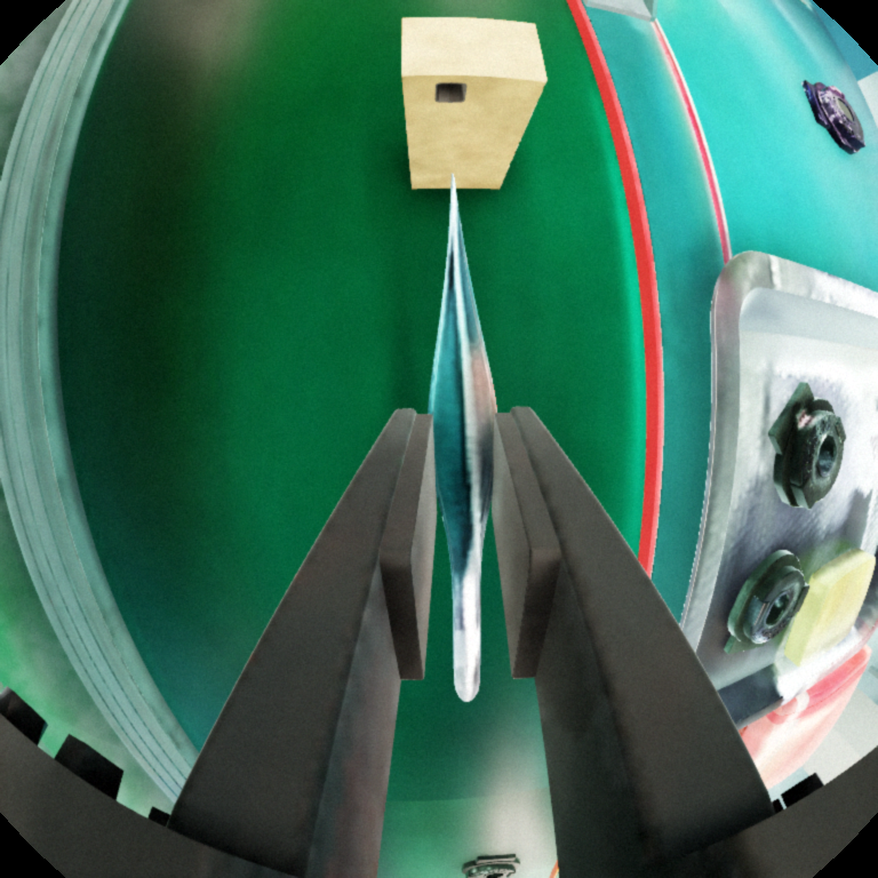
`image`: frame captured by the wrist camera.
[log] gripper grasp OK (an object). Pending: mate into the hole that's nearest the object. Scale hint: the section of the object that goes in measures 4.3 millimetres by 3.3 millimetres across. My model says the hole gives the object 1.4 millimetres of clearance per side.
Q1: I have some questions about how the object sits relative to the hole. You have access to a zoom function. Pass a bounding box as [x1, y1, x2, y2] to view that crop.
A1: [320, 10, 650, 340]
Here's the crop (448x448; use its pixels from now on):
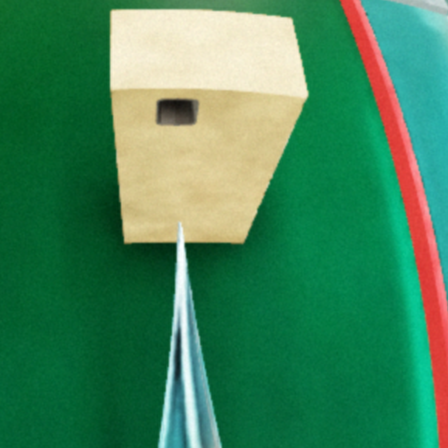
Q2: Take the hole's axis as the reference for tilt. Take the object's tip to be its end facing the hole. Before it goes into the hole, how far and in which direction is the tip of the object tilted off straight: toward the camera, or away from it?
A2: 2° toward the camera
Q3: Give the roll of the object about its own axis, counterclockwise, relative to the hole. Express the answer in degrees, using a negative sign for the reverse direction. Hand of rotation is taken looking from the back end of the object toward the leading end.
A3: 10
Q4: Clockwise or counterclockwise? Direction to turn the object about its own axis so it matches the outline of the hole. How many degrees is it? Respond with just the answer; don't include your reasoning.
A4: clockwise, 10°
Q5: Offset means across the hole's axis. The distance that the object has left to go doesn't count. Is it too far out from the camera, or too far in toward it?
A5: Too far in toward the camera, 2 mm.
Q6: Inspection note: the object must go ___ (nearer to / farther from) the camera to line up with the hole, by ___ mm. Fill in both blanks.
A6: Farther from, 2 mm
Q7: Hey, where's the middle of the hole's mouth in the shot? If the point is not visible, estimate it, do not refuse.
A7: (176, 112)
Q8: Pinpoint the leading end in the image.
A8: (180, 226)
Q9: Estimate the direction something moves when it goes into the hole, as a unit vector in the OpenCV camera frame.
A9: [-0.03, -0.98, -0.18]
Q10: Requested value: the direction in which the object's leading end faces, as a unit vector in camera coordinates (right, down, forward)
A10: [-0.04, -0.98, -0.21]
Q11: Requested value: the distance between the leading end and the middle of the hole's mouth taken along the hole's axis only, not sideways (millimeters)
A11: 24 mm
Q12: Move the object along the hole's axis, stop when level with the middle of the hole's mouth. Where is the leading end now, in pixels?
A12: (173, 106)
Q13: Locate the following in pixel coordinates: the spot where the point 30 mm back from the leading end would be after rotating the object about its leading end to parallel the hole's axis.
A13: (187, 421)
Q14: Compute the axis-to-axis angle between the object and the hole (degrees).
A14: 2°
